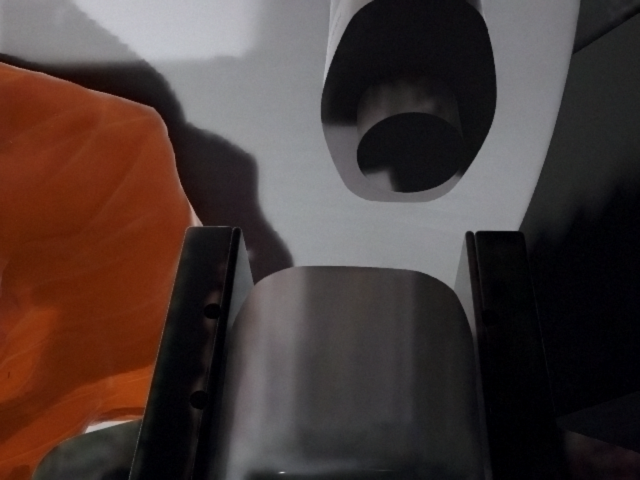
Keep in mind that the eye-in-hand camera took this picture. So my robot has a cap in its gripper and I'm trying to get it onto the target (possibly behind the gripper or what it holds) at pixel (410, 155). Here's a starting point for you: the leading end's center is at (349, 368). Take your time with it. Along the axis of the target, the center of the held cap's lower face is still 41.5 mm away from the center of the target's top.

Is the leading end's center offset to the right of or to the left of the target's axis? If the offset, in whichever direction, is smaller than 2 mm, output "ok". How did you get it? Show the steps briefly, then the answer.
Leading end at (349, 368), target at (410, 155)
Gap along the axis ≈ 41.5 mm
Pushed straight on, it lands at (353, 156)
Its miss has a component of 56.1 px to the left
Scale that way ≈ 5.92 px/mm
Offset = 56.1 / 5.92 = 9.5 mm
So: Left

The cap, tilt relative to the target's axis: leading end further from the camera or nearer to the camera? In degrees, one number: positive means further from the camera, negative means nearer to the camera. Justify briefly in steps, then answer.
Leading end at (349, 368)
10 mm back along its center line: (347, 444)
If it were straight, that would be at (347, 441)
The difference has a component of 3.0 px further from the camera
At about 3.82 px/mm, that's 3.0 / 3.82 = 0.8 mm
Its tail end leans asin(0.8 / 10) = 5° that way, so its leading end points nearer to the camera
So: -5

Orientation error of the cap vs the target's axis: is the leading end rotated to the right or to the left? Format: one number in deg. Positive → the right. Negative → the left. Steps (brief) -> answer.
Leading end at (349, 368)
10 mm back along its center line: (347, 444)
If it were straight, that would be at (347, 441)
The difference has a component of 0.1 px to the left
At about 8.42 px/mm, that's 0.1 / 8.42 = 0.0 mm
Its tail end leans asin(0.0 / 10) = 0° that way
So: 0

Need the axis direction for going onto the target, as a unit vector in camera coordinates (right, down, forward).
[0.05, -0.74, 0.67]

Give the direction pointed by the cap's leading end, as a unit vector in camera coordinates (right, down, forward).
[0.04, -0.79, 0.61]
